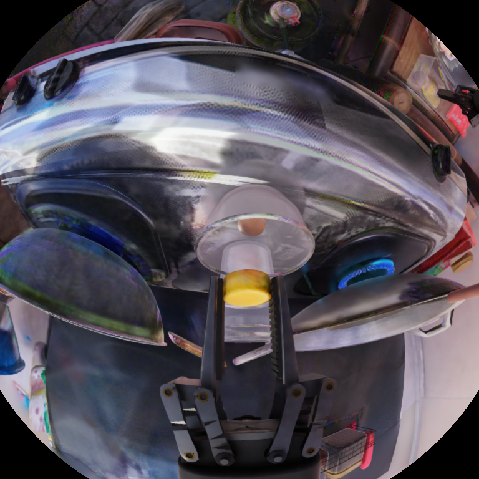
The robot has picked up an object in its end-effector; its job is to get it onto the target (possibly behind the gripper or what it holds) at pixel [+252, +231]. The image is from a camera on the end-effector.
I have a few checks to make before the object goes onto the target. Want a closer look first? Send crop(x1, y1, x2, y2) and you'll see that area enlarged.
crop(190, 200, 320, 330)
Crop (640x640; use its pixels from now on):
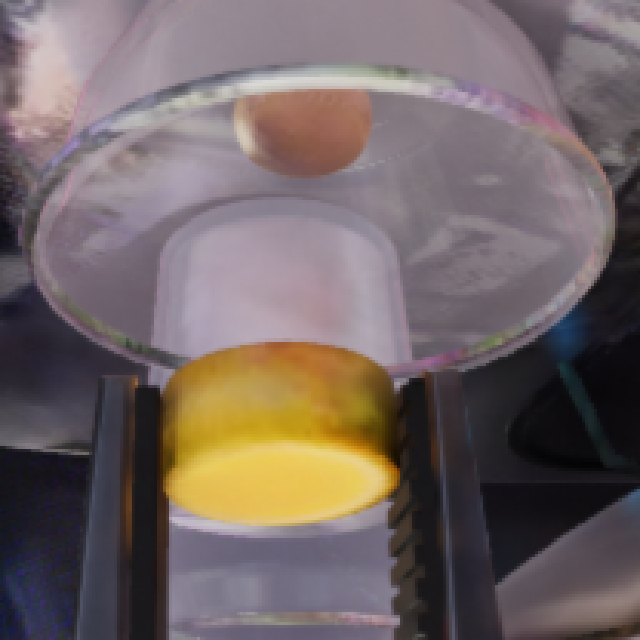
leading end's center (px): (278, 394)
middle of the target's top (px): (305, 153)
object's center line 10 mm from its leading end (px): (279, 460)
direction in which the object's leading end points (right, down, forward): [0.01, -0.77, 0.63]
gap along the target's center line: 46.4 mm
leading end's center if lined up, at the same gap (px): (312, 412)
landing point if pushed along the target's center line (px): (276, 127)
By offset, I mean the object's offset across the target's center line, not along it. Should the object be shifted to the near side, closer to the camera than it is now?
No
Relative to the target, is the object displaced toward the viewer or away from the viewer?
Toward the viewer
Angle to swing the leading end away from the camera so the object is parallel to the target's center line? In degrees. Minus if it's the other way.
-5
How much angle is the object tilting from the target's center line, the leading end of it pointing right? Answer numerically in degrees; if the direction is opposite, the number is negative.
-1
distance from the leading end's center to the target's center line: 8.7 mm
